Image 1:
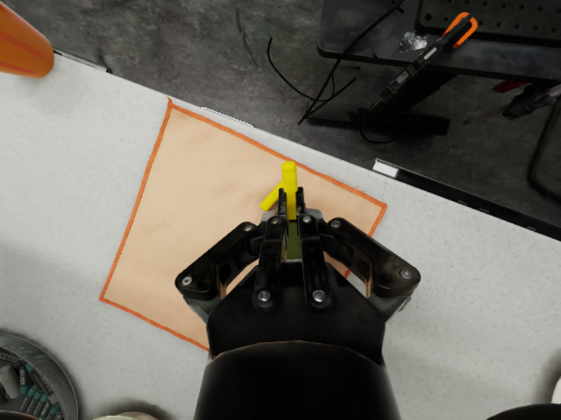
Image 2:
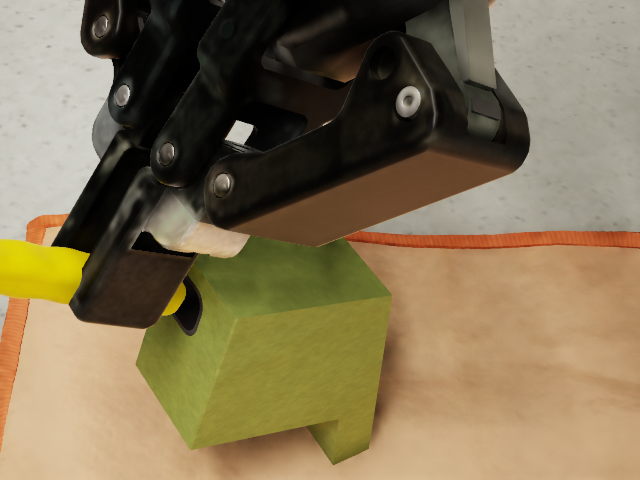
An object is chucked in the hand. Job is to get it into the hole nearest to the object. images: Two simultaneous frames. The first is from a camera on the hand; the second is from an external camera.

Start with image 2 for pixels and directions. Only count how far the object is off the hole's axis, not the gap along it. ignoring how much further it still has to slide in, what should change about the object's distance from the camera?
make it farther
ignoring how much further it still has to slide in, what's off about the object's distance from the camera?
it's too close
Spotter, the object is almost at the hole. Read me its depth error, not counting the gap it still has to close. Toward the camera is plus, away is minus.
+2.9 mm
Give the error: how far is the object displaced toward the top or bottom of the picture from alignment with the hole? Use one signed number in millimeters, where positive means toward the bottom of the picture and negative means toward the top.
-2.9 mm
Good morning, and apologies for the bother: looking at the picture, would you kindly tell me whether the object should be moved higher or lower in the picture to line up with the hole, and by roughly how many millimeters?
Lower, by 2.9 mm
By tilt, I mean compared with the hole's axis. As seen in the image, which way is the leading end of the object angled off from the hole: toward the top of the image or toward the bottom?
bottom
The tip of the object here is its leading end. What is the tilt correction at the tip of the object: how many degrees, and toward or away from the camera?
11° toward the camera
